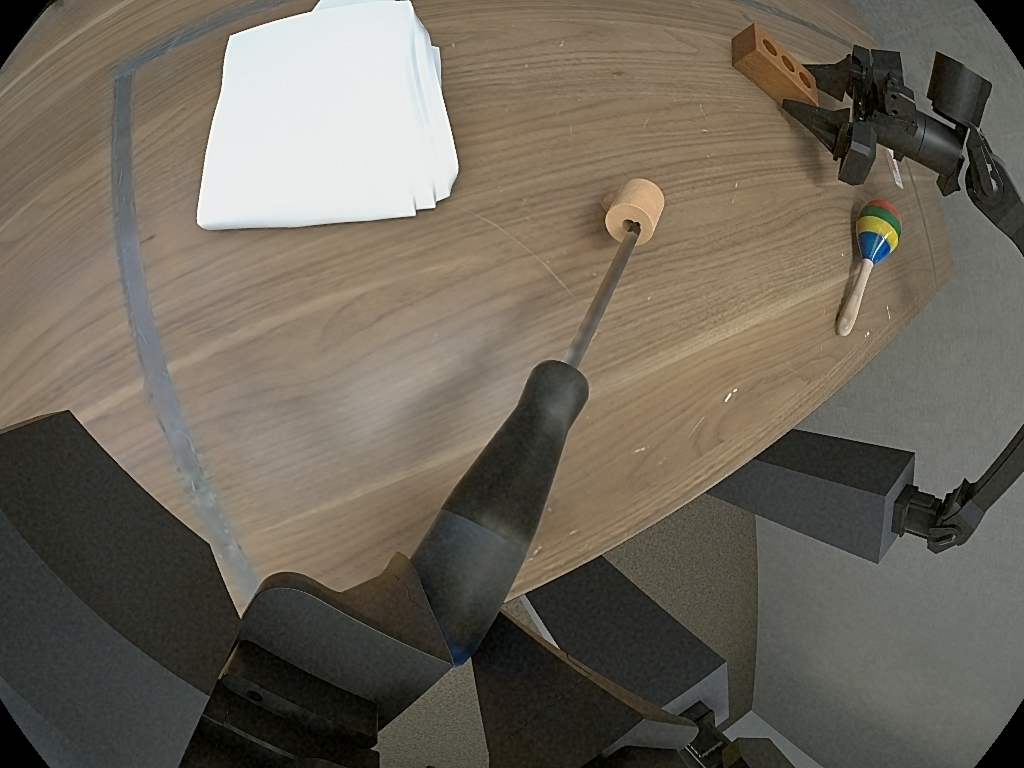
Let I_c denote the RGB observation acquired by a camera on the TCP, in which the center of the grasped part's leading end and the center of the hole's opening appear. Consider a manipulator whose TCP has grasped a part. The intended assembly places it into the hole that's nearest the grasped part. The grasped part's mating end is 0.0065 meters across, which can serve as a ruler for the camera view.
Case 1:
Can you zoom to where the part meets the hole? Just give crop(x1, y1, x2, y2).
crop(600, 170, 700, 270)
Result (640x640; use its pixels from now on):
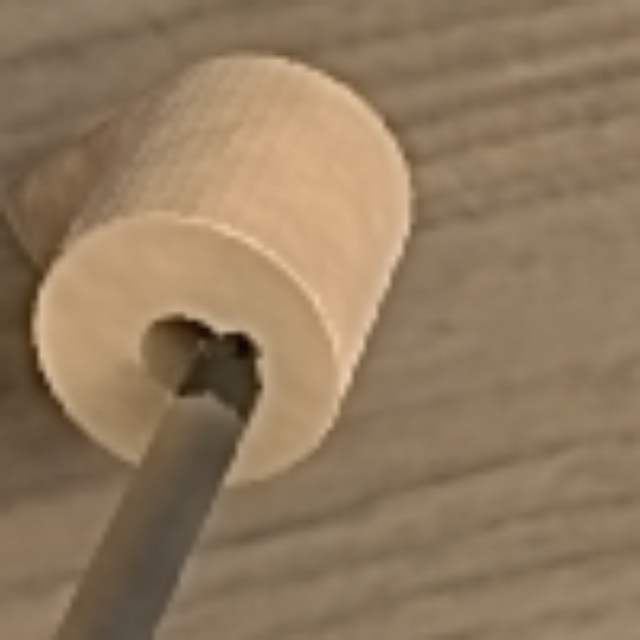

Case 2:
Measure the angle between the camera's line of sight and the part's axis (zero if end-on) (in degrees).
35°

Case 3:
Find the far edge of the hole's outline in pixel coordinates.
(169, 389)

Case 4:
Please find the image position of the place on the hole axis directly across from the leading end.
(182, 360)

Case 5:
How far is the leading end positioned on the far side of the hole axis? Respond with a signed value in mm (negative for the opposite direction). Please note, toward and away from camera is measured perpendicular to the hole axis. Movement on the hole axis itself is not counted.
-5

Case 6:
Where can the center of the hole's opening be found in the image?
(184, 355)

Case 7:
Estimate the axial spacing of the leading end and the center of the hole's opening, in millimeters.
1 mm

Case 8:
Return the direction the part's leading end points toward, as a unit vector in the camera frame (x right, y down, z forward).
[0.44, -0.77, 0.46]

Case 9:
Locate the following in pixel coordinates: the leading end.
(242, 341)

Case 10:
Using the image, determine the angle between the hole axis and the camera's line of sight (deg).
36°

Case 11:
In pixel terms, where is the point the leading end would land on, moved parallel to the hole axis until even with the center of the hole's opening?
(245, 336)

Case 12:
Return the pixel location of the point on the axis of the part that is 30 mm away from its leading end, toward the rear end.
(149, 541)

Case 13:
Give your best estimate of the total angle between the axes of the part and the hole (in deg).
0°
